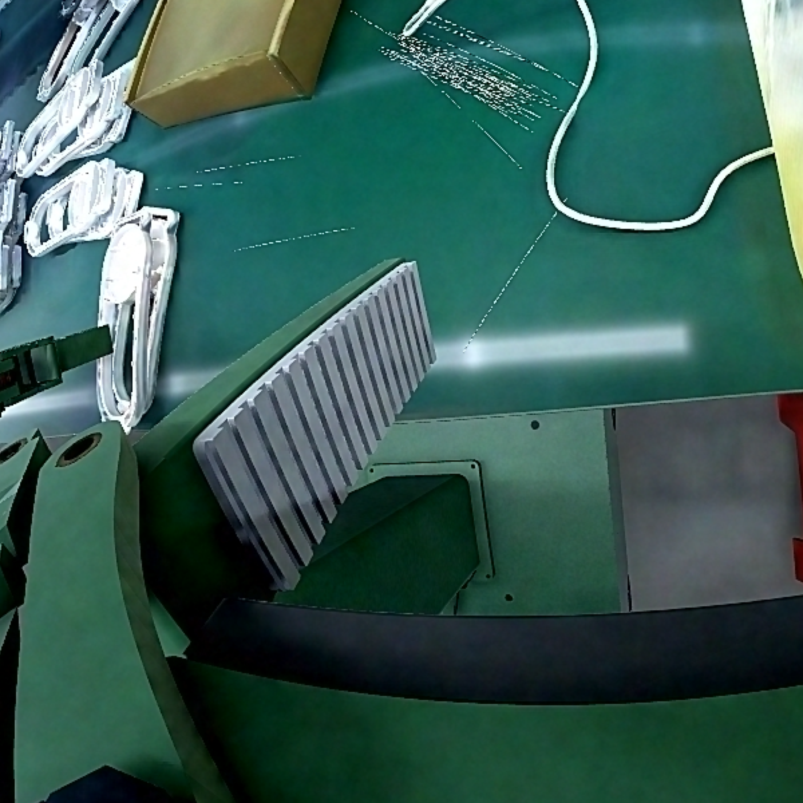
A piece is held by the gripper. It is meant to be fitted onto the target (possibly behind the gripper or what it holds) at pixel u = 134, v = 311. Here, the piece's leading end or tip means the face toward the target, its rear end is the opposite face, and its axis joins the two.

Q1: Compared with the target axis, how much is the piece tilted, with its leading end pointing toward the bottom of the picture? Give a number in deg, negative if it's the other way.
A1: 4
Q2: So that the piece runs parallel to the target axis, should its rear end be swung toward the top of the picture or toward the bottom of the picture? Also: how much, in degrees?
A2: Down, 4°
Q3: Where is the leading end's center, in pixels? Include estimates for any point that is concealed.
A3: x=129, y=325
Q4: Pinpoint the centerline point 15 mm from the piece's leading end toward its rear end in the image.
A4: x=115, y=323
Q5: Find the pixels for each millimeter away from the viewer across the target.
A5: 0.6
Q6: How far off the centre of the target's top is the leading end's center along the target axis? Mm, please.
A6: 5 mm
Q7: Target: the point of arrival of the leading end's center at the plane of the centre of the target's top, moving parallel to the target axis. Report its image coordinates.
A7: x=133, y=325
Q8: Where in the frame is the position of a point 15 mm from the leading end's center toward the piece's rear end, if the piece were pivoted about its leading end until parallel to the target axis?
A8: x=115, y=324
